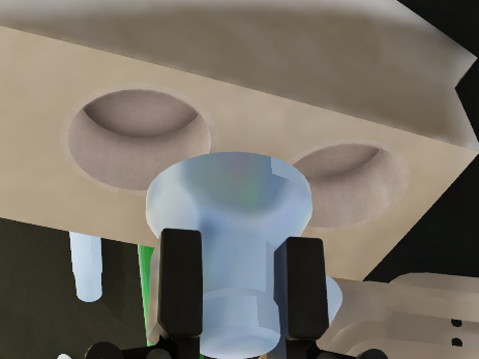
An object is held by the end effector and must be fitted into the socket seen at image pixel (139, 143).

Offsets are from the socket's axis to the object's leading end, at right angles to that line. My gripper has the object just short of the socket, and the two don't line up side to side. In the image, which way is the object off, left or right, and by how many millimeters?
Right, 20.4 mm

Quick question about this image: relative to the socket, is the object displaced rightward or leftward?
It's displaced rightward.

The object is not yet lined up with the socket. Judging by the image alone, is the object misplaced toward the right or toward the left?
Toward the right

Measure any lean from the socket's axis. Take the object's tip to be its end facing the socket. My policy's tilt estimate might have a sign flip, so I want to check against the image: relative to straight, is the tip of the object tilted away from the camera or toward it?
The tip is tilted toward the camera.

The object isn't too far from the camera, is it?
No, it isn't.

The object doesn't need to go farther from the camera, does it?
Yes, it does.
